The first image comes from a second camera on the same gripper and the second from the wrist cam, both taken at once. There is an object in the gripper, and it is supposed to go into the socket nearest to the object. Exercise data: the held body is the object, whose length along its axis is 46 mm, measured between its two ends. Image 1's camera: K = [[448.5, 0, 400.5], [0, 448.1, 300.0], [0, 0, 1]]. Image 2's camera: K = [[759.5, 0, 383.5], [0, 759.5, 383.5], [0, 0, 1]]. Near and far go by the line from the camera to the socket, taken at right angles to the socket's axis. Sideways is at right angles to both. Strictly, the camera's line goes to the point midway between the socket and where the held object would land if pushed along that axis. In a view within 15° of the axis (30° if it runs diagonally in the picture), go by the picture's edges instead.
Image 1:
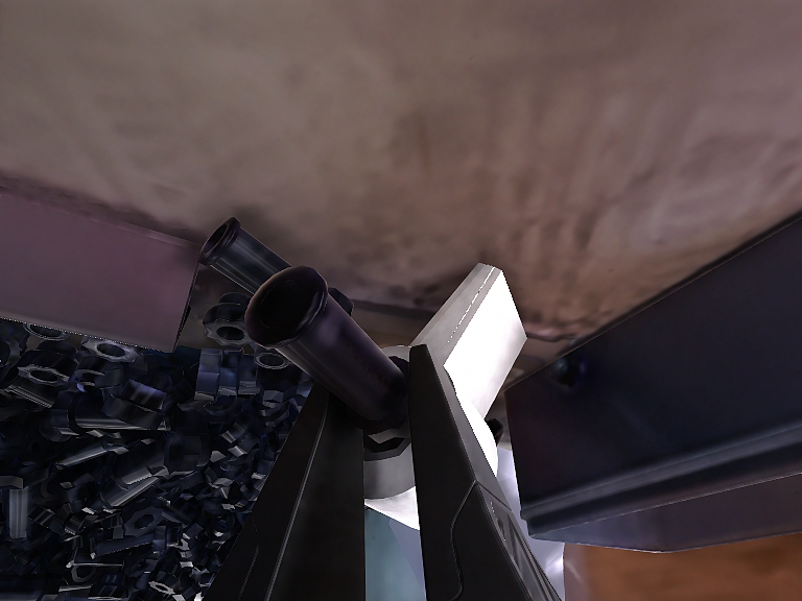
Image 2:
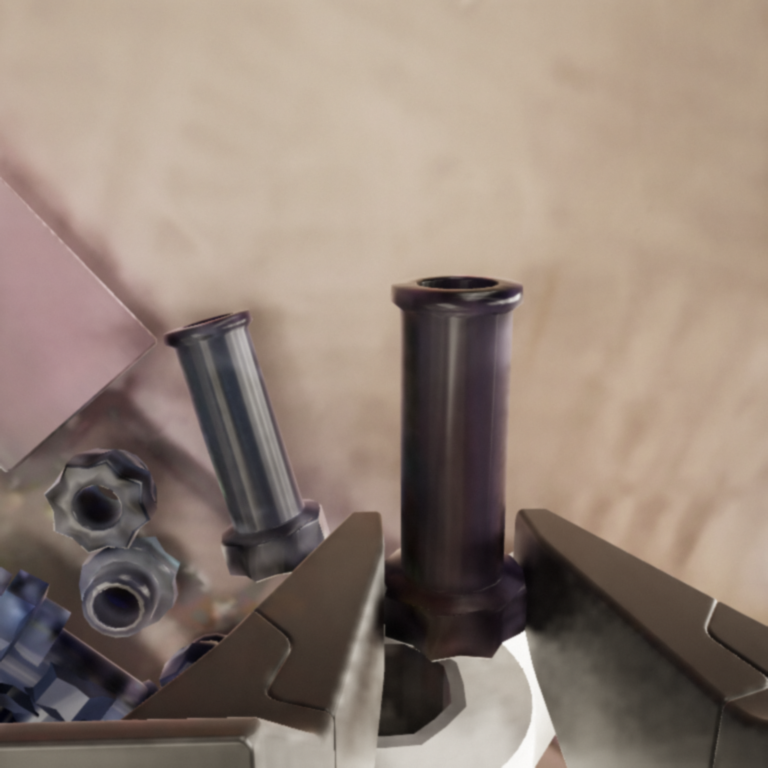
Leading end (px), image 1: (394, 404)
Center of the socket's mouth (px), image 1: (382, 415)
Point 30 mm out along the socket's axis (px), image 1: (326, 367)
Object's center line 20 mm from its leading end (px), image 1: (355, 368)
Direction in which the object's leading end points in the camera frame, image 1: [0.40, 0.55, 0.73]
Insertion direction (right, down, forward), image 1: [0.39, 0.56, 0.73]
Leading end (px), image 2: (451, 620)
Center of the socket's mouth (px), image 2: (379, 685)
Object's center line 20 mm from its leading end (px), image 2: (453, 484)
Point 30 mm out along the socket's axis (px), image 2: (380, 495)
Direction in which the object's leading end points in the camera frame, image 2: [0.01, 0.96, 0.28]
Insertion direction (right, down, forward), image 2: [0.00, 0.96, 0.28]
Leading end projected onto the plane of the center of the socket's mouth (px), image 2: (448, 703)
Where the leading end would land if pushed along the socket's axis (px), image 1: (414, 423)
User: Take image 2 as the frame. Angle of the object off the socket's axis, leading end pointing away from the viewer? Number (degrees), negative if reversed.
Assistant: 0
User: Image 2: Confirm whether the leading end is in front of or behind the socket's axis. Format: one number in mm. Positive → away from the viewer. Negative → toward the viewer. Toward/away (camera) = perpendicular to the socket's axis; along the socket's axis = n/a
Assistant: -3
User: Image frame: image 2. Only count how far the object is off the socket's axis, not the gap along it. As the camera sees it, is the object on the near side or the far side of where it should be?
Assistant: the near side
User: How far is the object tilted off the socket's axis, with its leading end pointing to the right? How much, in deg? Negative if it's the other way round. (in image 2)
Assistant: +1
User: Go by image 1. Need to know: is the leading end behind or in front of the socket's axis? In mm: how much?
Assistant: In front, 9 mm
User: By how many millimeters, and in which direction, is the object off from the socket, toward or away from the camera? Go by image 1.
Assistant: 9 mm toward the camera
